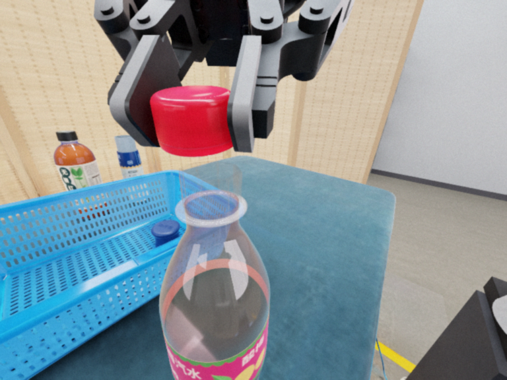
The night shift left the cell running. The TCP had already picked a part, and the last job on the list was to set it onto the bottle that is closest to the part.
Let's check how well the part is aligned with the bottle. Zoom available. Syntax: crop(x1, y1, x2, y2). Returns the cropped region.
crop(140, 60, 270, 190)
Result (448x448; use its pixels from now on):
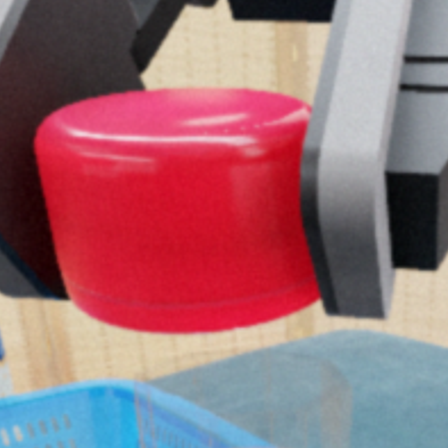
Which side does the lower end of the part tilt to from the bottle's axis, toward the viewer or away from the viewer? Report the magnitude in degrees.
12.1° away
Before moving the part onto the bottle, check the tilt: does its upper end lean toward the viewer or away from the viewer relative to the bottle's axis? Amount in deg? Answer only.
12.1° toward
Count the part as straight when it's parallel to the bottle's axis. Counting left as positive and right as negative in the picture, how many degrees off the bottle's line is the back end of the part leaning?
4.9°
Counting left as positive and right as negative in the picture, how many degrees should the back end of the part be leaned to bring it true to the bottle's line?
-4.9°
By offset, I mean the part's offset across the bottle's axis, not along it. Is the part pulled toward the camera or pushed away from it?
pushed
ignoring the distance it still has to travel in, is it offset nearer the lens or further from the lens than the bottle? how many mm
further from the lens, 5 mm
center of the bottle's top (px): (243, 379)
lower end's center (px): (211, 273)
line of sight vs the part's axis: 67.7°
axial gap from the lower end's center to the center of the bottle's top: 12 mm
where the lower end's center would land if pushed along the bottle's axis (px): (218, 365)
